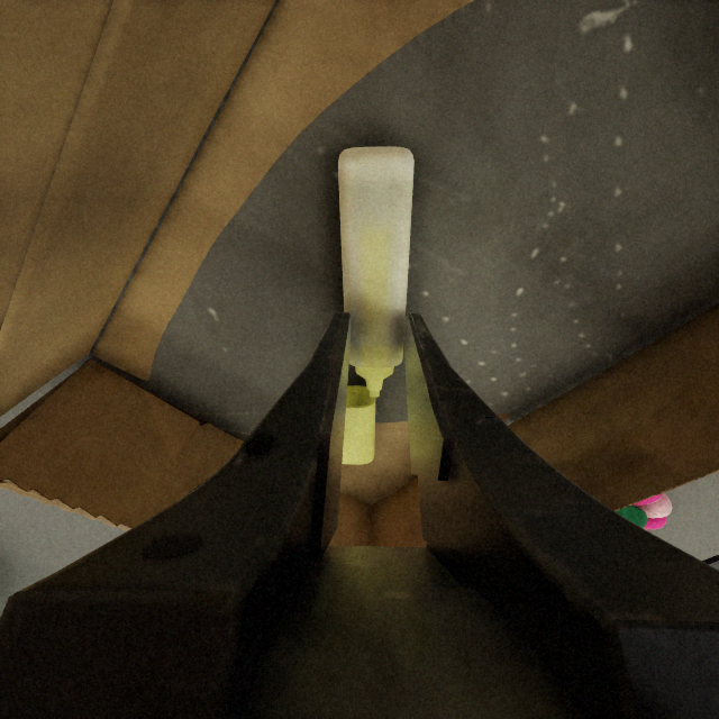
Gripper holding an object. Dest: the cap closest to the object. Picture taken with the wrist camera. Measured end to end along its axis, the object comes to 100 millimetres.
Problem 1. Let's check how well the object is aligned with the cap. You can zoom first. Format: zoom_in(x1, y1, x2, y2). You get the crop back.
zoom_in(300, 320, 450, 470)
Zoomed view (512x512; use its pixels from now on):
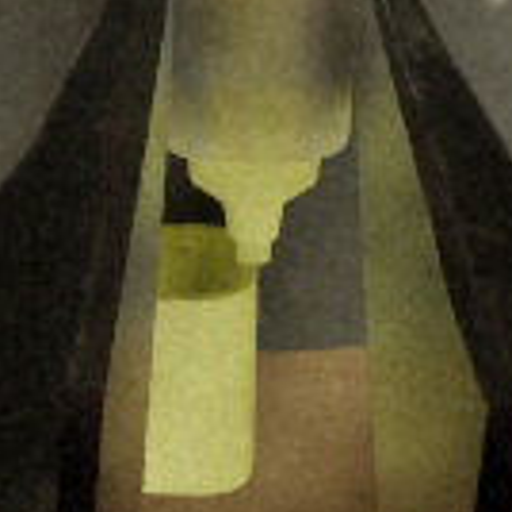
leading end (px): [252, 260]
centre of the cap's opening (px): [171, 260]
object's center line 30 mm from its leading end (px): [254, 77]
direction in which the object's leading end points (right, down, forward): [0.02, 0.79, 0.61]
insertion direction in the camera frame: [0.02, 0.81, 0.59]
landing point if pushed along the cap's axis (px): [252, 270]
